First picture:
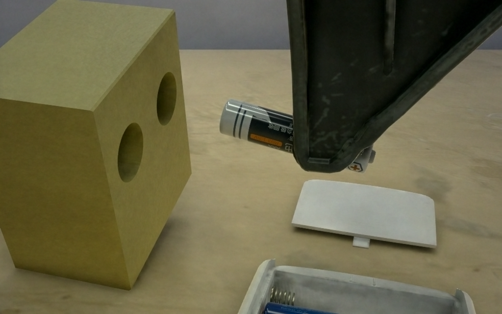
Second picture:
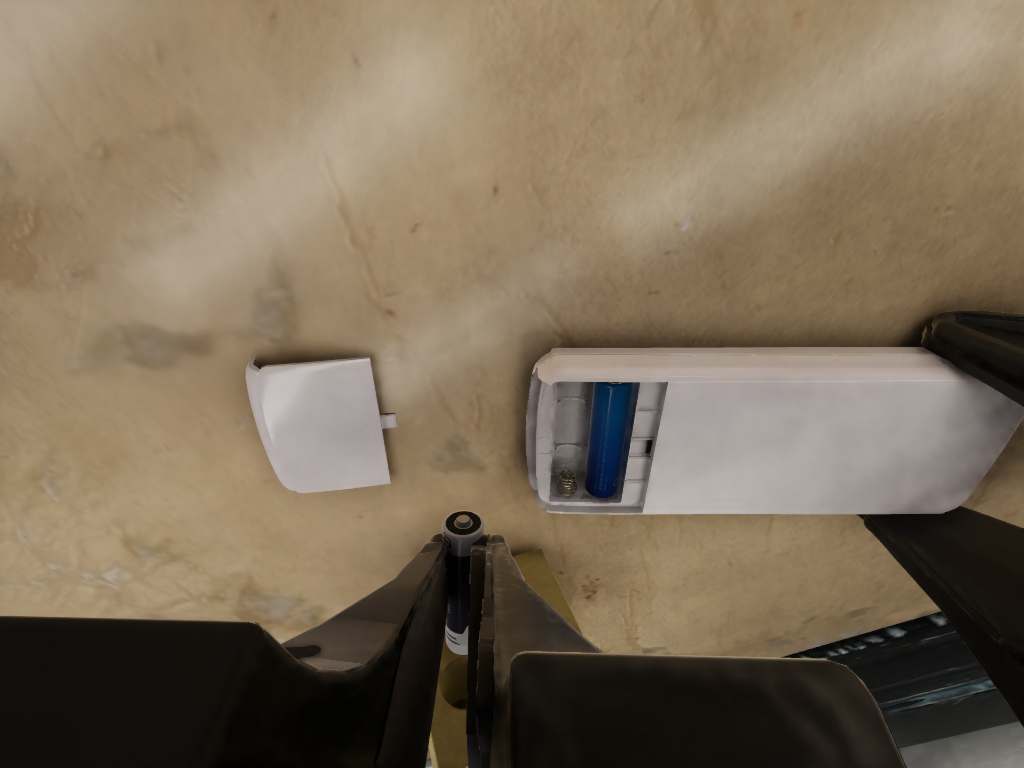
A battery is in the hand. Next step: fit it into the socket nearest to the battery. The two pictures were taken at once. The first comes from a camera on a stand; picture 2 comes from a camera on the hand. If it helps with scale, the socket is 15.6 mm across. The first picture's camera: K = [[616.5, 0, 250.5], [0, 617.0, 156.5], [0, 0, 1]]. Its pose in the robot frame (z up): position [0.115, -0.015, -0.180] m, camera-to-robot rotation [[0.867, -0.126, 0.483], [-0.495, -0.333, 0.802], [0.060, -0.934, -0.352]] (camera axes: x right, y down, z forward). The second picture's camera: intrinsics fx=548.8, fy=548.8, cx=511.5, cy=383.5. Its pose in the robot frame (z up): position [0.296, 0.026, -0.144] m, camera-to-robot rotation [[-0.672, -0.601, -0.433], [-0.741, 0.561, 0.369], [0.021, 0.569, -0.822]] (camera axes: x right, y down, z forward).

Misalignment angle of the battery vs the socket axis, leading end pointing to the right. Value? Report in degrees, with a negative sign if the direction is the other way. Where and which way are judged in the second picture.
-1
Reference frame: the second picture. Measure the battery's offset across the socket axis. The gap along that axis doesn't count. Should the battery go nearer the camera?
Yes
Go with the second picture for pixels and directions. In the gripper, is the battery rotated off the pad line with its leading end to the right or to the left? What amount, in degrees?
0°
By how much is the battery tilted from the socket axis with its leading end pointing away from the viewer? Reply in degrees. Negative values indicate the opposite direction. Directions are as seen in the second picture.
-8
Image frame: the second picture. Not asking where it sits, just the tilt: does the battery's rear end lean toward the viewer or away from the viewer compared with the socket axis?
away
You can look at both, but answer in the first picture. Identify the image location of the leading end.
(224, 115)
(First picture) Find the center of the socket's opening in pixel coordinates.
(167, 98)
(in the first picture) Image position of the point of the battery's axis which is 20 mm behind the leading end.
(291, 134)
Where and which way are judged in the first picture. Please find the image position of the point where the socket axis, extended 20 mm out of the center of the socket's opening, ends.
(233, 107)
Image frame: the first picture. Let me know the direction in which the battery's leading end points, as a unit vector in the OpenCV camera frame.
[-0.95, -0.27, 0.16]
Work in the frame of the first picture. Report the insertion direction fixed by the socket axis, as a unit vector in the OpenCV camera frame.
[-0.97, -0.14, 0.21]
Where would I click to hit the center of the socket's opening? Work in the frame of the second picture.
(466, 681)
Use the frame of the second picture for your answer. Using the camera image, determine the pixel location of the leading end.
(464, 639)
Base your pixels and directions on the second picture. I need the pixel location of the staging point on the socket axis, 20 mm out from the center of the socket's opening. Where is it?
(465, 644)
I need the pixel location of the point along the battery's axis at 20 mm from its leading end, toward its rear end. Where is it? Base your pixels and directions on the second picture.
(463, 588)
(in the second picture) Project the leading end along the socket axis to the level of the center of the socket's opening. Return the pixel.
(465, 672)
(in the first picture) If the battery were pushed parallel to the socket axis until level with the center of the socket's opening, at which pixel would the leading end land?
(167, 108)
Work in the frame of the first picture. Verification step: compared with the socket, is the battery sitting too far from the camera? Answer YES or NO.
YES
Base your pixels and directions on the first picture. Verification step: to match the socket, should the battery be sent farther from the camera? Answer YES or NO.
NO
